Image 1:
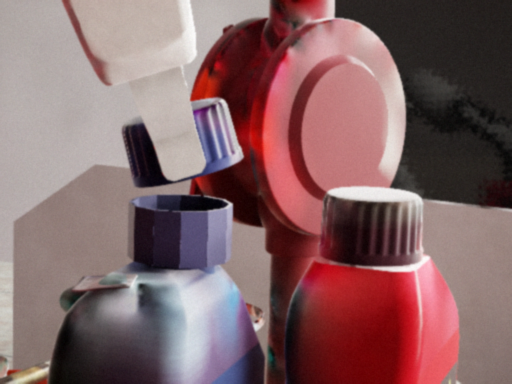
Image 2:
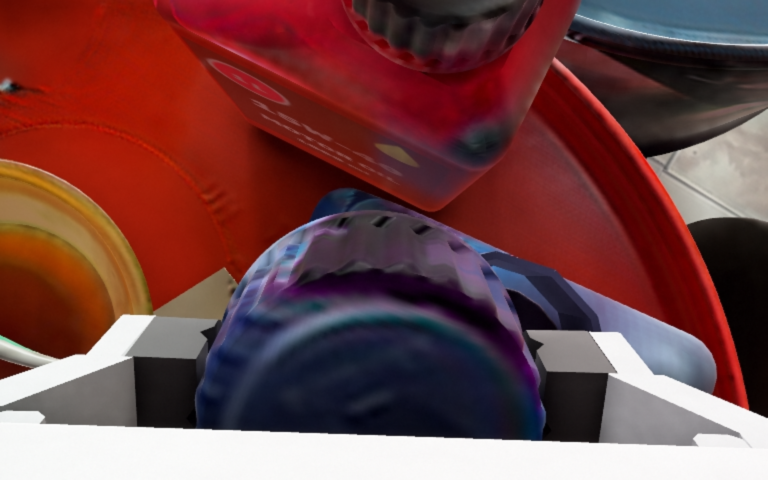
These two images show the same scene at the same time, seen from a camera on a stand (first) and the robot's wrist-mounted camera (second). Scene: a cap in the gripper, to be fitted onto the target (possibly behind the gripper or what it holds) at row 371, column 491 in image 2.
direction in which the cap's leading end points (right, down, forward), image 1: [0.24, 0.95, 0.18]
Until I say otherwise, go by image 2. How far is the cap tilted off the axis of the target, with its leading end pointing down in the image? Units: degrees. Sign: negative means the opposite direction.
-16
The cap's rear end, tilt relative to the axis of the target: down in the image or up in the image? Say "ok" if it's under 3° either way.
down
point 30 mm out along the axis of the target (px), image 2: (529, 402)
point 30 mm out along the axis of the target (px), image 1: (182, 130)
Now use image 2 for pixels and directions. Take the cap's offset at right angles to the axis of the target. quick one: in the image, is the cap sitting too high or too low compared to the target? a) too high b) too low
a
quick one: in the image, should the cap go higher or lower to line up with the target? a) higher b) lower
b
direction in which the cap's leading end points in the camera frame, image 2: [-0.01, -0.24, 0.97]
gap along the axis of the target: 10.2 mm
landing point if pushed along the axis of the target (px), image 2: (370, 349)
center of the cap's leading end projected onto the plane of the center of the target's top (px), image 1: (187, 194)
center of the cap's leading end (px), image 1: (188, 170)
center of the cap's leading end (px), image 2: (371, 356)
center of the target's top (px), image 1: (180, 202)
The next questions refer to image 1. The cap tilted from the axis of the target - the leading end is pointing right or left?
right
